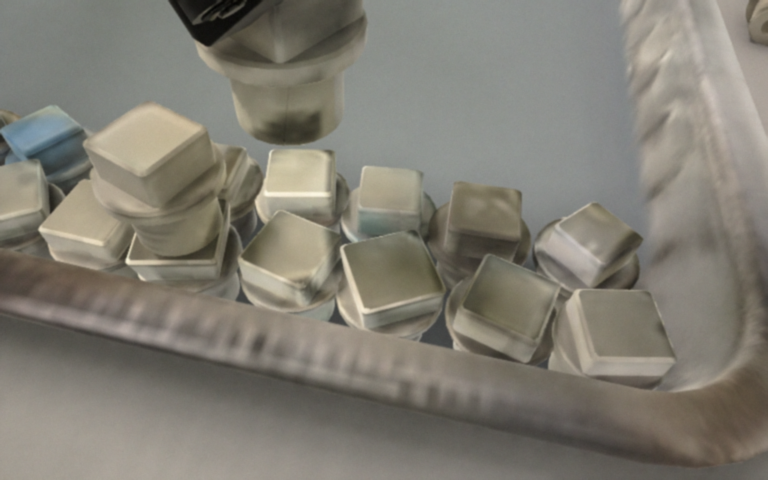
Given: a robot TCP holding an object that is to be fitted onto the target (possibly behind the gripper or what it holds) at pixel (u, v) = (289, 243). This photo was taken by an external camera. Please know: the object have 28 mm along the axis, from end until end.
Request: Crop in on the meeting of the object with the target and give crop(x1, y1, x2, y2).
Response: crop(100, 0, 550, 450)
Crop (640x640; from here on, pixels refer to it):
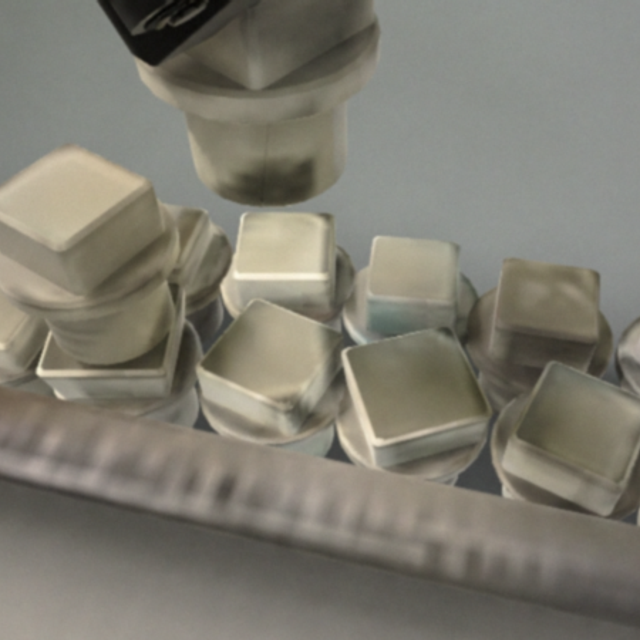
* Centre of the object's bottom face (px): [272, 162]
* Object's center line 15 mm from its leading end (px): [260, 57]
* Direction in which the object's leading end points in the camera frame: [-0.05, 0.62, 0.78]
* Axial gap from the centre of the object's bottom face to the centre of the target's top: 36.7 mm
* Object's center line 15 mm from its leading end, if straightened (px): [260, 55]
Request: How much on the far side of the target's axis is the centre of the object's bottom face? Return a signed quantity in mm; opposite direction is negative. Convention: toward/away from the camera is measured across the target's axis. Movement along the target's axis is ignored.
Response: 0.2
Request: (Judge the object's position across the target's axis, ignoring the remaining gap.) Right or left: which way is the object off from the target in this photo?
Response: It's off to the right.
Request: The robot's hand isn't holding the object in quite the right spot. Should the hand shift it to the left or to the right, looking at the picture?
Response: It should shift it to the left.
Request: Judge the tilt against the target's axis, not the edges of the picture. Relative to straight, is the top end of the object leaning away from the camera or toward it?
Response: It leans 1.8 degrees toward the camera.
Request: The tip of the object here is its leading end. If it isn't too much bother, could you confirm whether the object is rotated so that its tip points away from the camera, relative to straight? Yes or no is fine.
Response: Yes
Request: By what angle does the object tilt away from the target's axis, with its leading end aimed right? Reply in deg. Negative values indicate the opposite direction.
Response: -0.1
